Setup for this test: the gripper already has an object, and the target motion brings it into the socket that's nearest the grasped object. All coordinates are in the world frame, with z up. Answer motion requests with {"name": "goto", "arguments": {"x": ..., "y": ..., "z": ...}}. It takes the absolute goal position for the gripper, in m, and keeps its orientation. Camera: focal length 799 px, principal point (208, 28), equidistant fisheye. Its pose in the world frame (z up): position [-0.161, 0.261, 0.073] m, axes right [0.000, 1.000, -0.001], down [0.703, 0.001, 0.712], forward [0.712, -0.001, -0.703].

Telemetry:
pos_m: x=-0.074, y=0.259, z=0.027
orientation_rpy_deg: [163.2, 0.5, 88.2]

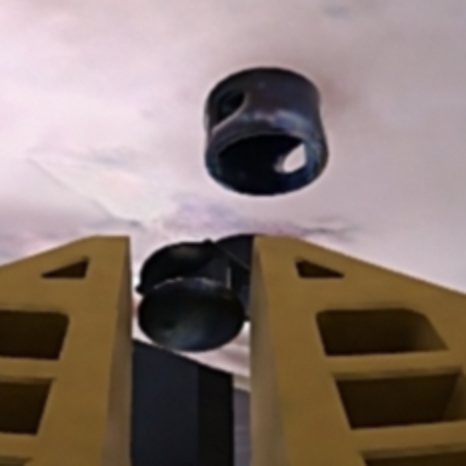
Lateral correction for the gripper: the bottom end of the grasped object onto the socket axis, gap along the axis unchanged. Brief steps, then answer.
Now at x=-0.074, y=0.259, z=0.027
Move by x=-0.006, y=0.010, z=0.000
x: -0.074 - 0.006 = -0.080
y: 0.259 + 0.010 = 0.269
z: 0.027 + 0.000 = 0.027
=> {"name": "goto", "arguments": {"x": -0.080, "y": 0.269, "z": 0.027}}
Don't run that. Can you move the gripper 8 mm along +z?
{"name": "goto", "arguments": {"x": -0.074, "y": 0.259, "z": 0.035}}
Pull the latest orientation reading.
[163.2, 0.5, 88.2]
